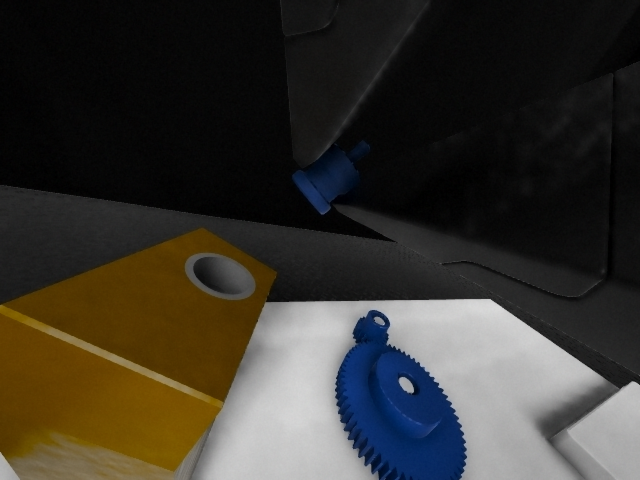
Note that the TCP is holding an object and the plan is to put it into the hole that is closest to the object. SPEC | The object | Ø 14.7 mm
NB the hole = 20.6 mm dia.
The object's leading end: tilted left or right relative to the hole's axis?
Left
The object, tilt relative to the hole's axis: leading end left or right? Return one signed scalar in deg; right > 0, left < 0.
-15
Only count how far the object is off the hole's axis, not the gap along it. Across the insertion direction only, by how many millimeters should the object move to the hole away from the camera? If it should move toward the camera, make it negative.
+8.0 mm
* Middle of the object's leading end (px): (307, 196)
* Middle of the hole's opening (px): (223, 274)
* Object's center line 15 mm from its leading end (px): (346, 162)
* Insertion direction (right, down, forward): [-0.57, 0.80, 0.20]
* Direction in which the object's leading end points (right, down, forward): [-0.77, 0.62, 0.15]
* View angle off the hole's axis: 57 degrees
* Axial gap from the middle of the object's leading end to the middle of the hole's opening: 4.17 cm
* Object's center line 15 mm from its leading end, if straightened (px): (336, 152)
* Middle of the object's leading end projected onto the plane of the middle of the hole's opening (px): (239, 298)
